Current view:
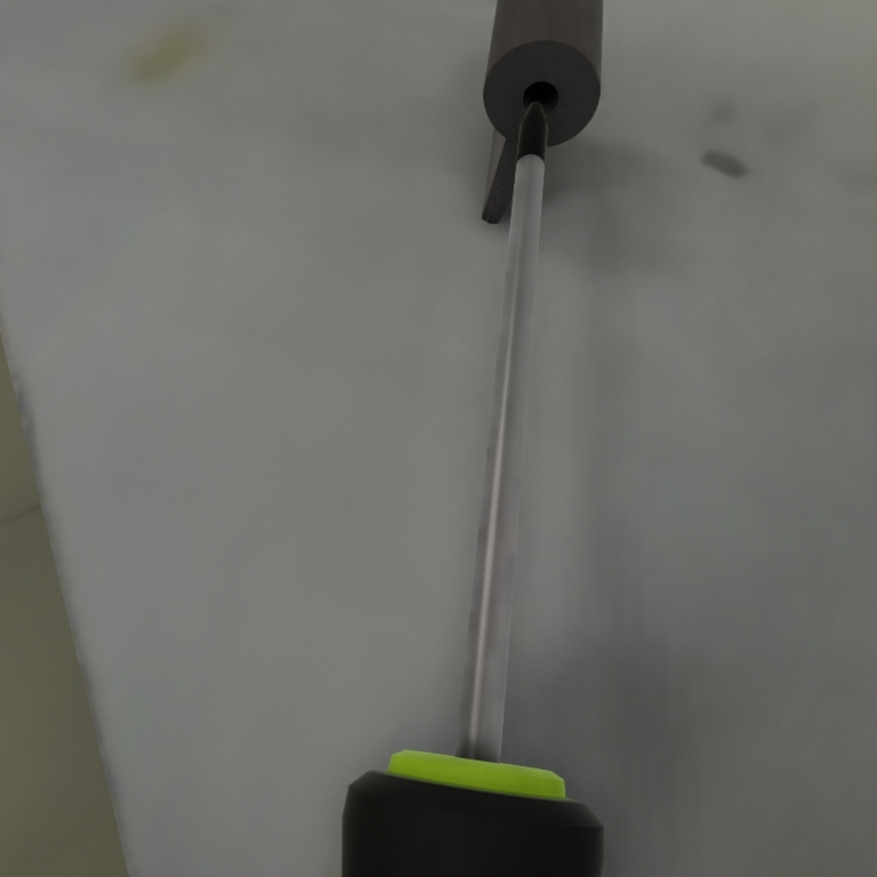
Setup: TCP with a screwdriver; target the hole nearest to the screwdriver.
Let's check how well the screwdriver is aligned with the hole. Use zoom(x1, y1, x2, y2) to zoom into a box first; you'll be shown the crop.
zoom(320, 0, 630, 310)
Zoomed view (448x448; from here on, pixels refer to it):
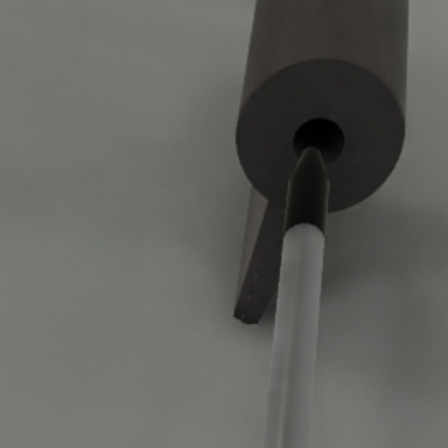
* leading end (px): (311, 151)
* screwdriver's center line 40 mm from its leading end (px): (287, 421)
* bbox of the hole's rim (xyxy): [293, 118, 344, 166]
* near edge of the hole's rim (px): (321, 117)
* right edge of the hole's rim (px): (344, 143)
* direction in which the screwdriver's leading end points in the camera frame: [0.13, -0.89, 0.44]
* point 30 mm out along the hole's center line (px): (302, 314)
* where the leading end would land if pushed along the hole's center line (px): (318, 87)
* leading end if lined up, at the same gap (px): (312, 206)
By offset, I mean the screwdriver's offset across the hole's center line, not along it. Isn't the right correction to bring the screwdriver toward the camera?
No
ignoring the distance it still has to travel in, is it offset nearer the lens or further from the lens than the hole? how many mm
nearer the lens, 7.1 mm
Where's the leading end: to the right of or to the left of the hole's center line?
left
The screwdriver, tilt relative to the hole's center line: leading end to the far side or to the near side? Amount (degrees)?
far side, 1°
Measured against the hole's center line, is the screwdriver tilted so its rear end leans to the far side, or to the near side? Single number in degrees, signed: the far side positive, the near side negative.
-1
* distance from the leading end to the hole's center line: 7.2 mm
